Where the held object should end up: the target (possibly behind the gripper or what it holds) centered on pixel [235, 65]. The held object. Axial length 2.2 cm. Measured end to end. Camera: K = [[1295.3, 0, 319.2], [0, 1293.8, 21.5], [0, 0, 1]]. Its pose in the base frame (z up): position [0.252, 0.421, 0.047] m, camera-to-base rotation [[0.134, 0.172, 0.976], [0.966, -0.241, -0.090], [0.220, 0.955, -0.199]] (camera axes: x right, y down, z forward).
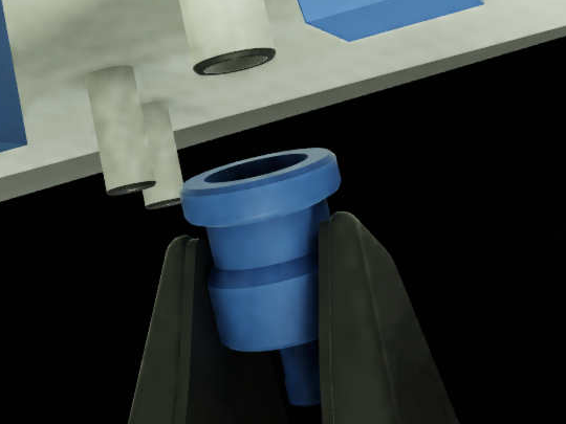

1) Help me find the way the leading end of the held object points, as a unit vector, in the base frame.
[-0.25, 0.03, -0.97]
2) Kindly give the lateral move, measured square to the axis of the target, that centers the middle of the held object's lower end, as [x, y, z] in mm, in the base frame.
[8.5, -1.3, 0.0]
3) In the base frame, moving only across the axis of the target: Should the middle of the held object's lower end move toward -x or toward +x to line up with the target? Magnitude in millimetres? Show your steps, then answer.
Move to the right ≈ 0.1 mm, along [0.16, 0.99, 0.00]
Move further from the camera ≈ 8.6 mm, along [0.99, -0.16, 0.00]
x: 0.1 × 0.16 + 8.6 × 0.99 = 8.5 mm
Answer: +x, 8.5 mm
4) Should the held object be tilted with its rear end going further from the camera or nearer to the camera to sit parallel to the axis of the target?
Nearer
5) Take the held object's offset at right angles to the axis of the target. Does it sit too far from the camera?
No.
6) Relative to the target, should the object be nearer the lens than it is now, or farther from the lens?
Farther
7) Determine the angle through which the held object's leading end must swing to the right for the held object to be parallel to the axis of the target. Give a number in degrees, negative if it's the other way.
1
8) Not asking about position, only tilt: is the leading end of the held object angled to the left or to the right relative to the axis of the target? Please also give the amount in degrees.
Left, 1 degree
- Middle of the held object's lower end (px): (256, 167)
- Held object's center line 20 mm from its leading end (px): (304, 377)
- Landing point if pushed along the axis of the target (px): (230, 49)
